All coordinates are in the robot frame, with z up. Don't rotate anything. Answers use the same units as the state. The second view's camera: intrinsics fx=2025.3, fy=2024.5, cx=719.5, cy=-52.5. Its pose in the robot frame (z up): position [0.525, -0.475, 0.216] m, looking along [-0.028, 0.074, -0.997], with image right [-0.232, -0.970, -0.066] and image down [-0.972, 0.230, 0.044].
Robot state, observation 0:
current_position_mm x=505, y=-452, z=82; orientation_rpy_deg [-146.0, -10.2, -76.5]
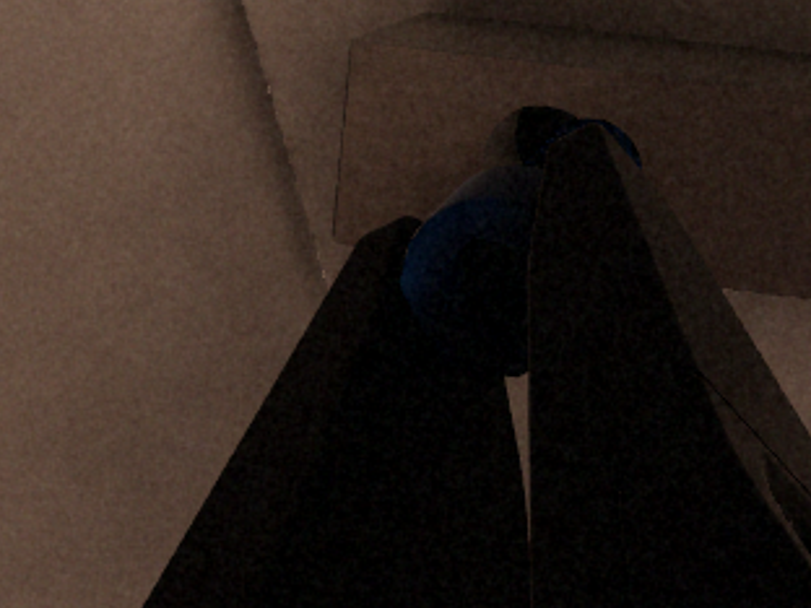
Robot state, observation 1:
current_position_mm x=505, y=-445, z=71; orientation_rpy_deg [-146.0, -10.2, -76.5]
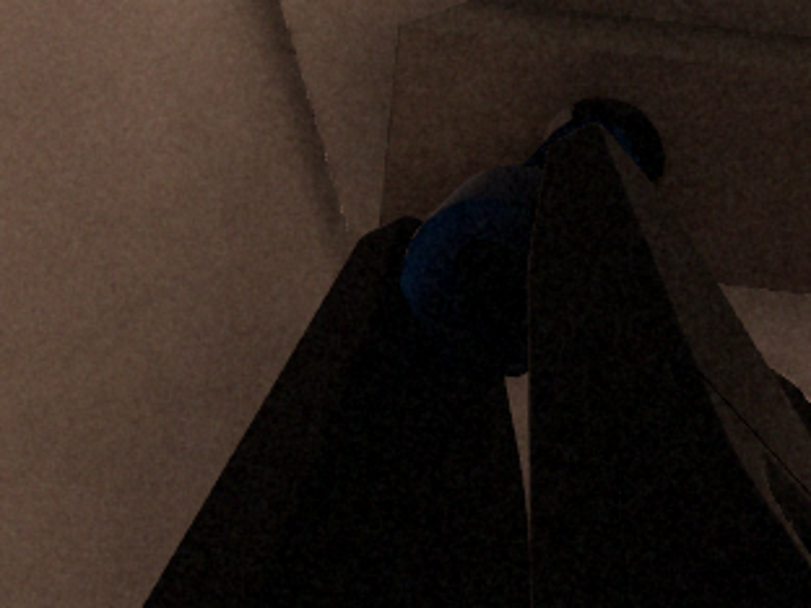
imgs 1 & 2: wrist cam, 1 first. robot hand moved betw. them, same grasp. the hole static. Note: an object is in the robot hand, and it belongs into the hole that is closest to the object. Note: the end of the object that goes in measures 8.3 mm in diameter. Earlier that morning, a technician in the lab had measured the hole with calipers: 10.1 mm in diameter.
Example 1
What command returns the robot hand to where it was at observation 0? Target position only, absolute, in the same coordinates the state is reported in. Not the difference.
x=505, y=-452, z=82
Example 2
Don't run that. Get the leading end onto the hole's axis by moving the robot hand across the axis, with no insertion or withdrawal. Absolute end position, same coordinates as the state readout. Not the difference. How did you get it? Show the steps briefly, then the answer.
Now at x=505, y=-445, z=71
Move by x=0, y=-1, z=0
x: 505 + 0 = 505
y: -445 - 1 = -446
z: 71 + 0 = 71
=> x=505, y=-446, z=71
